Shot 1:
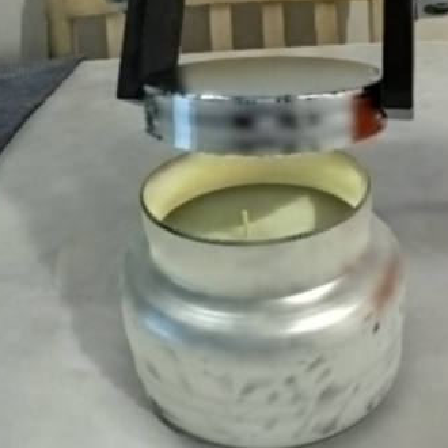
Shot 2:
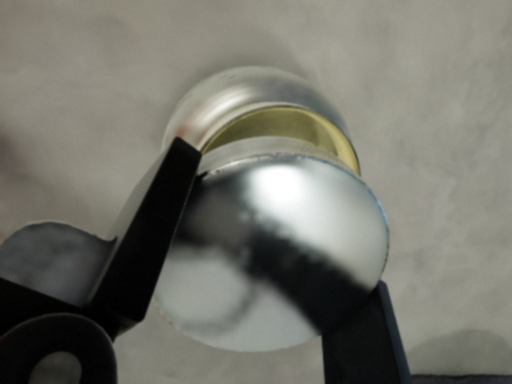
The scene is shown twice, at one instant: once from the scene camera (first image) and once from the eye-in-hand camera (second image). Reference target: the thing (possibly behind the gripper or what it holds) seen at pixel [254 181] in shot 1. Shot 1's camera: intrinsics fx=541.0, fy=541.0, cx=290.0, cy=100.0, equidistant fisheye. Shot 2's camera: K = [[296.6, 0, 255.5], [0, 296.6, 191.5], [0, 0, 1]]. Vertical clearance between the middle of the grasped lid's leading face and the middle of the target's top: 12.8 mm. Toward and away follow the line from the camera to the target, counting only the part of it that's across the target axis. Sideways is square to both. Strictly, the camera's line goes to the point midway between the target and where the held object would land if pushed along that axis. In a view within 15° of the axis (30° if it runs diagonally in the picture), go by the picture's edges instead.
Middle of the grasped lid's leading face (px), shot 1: (266,120)
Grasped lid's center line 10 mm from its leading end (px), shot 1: (265,82)
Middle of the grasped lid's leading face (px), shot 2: (264,241)
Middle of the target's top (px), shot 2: (277,198)
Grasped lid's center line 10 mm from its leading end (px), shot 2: (270,264)
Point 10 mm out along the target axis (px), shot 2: (286,211)
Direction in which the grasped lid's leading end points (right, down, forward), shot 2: [-0.14, -0.44, 0.89]
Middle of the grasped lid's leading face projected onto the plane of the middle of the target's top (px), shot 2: (256,221)
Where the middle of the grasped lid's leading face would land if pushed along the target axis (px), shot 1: (268,164)

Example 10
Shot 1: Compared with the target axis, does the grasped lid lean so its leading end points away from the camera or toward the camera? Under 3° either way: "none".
Toward

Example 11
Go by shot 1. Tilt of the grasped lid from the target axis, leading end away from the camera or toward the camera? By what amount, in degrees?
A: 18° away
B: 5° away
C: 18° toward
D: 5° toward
D

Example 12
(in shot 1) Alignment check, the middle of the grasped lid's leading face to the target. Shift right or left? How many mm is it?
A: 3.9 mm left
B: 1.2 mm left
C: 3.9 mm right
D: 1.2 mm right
A

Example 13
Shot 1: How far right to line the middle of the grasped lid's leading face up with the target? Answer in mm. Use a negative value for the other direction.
-3.9

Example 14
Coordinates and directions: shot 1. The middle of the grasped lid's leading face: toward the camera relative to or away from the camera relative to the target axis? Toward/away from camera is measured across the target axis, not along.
Away

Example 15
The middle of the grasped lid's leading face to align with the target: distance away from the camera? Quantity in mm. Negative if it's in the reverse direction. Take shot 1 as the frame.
-10.0

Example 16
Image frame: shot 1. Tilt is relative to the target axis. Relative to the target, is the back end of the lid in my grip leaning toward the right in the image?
Yes

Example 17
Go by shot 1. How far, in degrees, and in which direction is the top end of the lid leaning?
2° to the right
